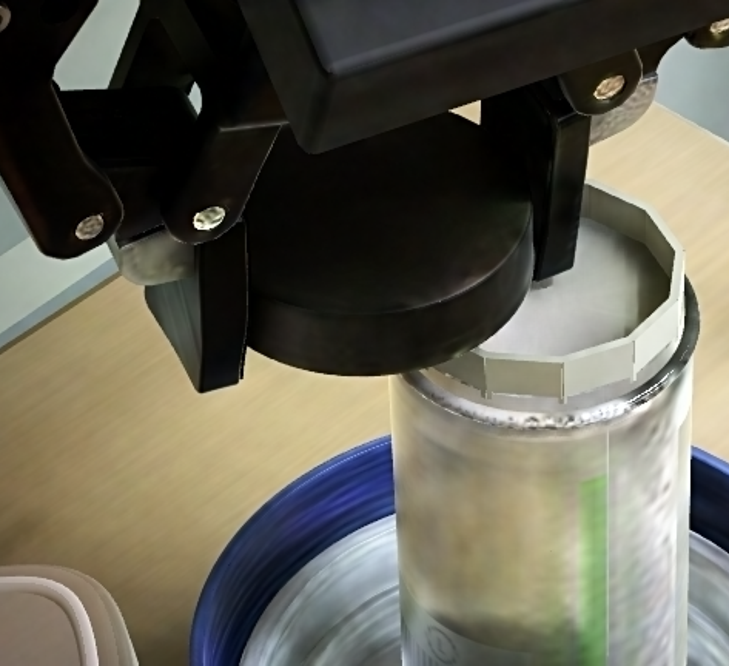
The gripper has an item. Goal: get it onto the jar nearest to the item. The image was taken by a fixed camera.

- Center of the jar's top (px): (540, 265)
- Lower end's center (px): (366, 264)
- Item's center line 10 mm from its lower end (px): (364, 213)
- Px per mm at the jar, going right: 6.6
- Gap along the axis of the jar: 2.9 mm
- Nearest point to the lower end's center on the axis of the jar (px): (540, 251)
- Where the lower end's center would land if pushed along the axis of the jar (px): (367, 278)
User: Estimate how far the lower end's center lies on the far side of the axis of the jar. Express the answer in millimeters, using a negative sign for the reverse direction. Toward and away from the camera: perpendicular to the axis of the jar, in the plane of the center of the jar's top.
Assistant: -1.6
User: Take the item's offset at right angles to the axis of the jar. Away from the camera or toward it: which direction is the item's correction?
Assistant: Away from the camera.
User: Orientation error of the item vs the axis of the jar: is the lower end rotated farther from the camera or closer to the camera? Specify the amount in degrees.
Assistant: Farther, 1°
